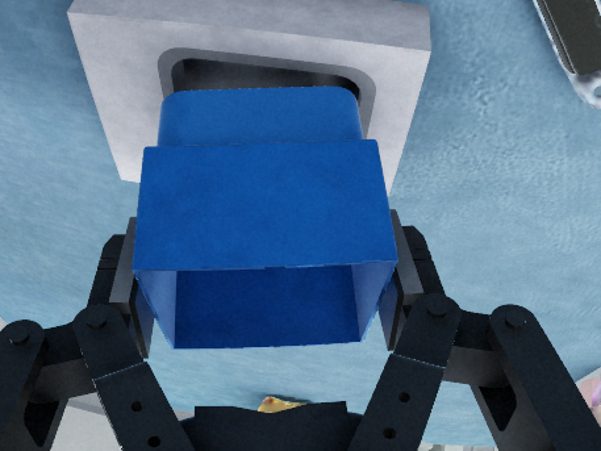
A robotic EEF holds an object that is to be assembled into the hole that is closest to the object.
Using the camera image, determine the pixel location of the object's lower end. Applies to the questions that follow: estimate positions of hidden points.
(259, 148)
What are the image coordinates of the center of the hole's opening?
(264, 128)
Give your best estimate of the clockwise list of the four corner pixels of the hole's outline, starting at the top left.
(167, 55), (364, 78), (344, 188), (187, 167)
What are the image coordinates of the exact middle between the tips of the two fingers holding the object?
(263, 239)
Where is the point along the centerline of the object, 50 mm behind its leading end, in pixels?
(265, 290)
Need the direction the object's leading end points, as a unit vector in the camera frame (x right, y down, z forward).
[-0.04, -0.76, 0.64]
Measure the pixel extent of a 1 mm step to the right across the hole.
2.9
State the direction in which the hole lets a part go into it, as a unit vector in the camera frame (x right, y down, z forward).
[0.16, -0.76, 0.63]
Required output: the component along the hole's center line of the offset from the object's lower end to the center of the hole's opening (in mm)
10.5 mm
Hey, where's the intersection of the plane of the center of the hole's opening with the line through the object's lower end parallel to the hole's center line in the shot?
(265, 123)
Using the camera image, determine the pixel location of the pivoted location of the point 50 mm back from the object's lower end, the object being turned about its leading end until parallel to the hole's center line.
(230, 289)
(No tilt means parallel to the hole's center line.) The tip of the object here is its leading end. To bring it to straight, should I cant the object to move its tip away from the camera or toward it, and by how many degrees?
Tip toward the camera, 2°
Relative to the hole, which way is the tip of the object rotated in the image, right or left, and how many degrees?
Left, 11 degrees
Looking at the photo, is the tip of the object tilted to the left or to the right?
To the left.
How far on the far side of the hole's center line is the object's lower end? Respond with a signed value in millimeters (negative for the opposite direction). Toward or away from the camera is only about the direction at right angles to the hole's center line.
-2.8
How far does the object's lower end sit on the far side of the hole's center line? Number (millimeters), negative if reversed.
-2.8
